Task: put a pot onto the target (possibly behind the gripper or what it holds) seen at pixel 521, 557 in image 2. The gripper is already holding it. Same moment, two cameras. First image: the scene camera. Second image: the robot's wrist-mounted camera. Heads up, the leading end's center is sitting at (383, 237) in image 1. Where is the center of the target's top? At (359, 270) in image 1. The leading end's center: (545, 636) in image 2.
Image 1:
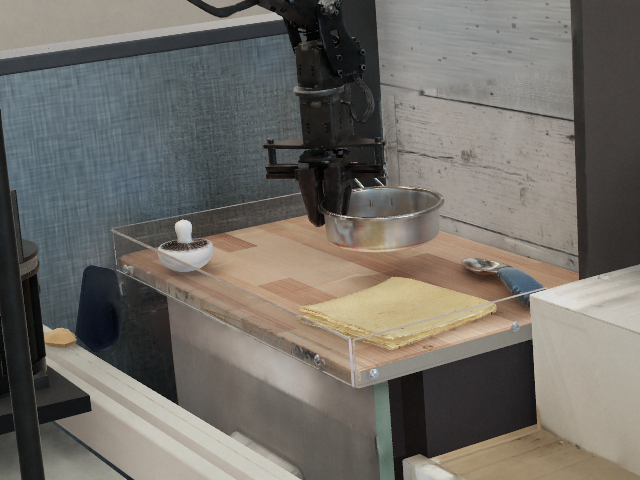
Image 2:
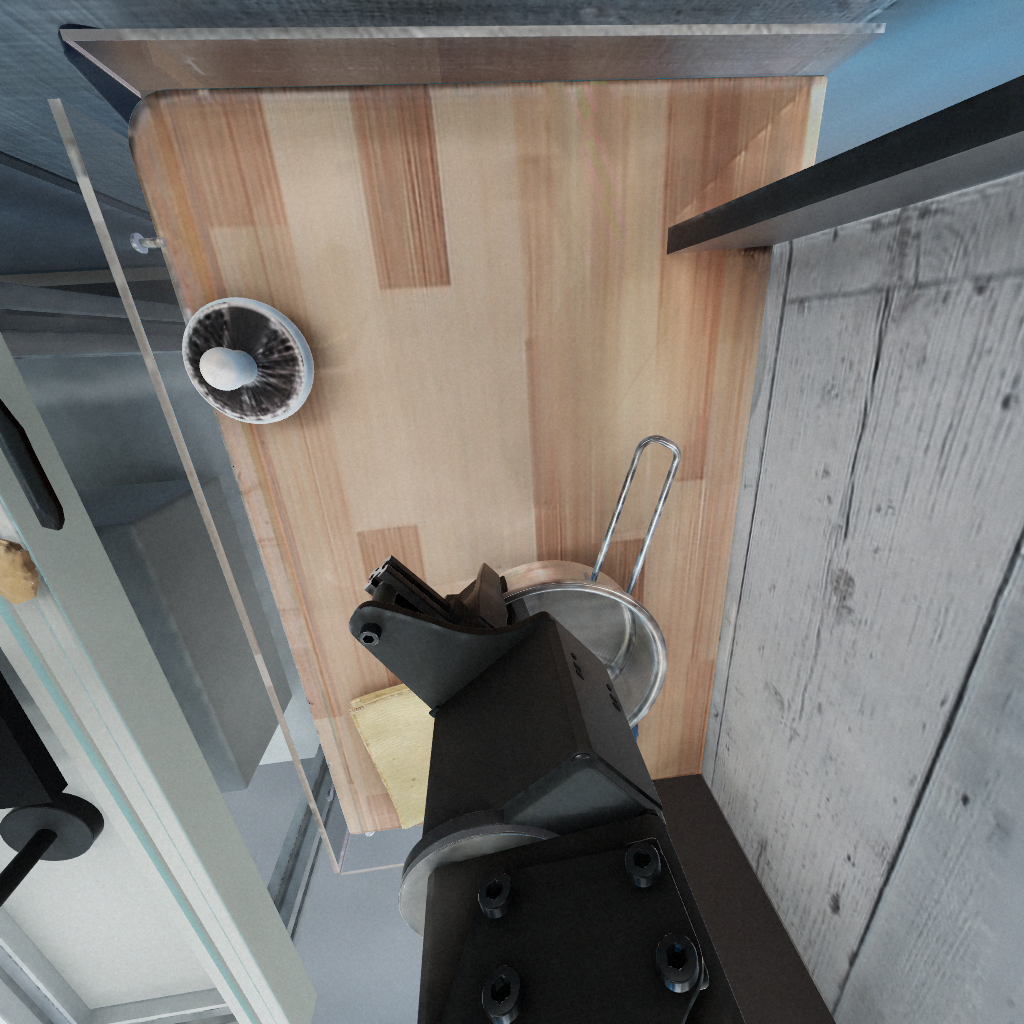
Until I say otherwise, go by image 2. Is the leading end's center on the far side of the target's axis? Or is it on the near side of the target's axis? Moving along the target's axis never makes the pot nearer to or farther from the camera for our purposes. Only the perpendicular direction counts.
far side
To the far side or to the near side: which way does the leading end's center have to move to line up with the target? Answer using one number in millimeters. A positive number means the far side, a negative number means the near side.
-28.6
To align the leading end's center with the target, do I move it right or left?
left
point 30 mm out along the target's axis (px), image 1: (357, 234)
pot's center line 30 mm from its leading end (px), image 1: (381, 200)
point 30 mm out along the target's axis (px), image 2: (529, 586)
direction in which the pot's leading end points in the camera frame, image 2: [-0.10, -0.38, 0.92]
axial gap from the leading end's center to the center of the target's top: 31.8 mm
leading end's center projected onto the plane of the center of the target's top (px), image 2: (535, 601)
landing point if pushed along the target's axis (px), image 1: (385, 276)
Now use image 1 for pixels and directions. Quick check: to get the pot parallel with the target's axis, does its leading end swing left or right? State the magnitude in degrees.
right, 1°
